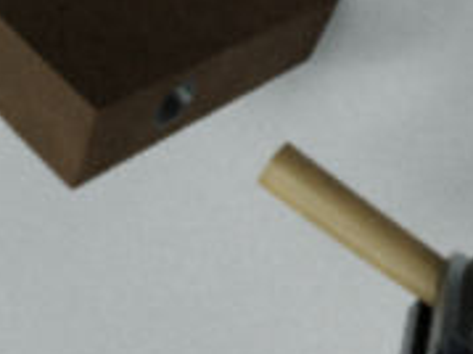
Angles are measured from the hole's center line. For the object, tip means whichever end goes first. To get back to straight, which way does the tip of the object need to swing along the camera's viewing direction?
Away from the camera
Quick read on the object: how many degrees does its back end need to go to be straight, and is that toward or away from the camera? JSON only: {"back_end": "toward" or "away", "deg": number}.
{"back_end": "toward", "deg": 6}
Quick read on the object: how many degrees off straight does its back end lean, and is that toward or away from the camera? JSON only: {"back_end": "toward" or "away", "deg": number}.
{"back_end": "away", "deg": 6}
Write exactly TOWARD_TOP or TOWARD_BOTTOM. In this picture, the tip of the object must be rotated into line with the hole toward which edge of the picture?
TOWARD_TOP
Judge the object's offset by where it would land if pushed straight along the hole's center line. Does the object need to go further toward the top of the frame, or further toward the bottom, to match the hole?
Further toward the bottom
